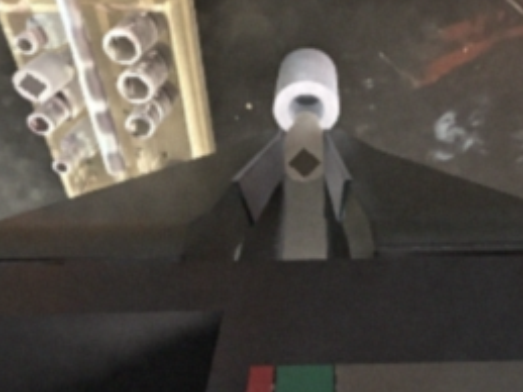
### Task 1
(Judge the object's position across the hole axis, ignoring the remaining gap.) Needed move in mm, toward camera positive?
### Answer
-6 mm
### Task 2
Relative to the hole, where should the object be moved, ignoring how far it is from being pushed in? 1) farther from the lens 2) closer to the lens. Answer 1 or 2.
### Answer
1
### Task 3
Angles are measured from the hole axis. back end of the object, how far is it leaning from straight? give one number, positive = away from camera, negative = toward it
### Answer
-7°
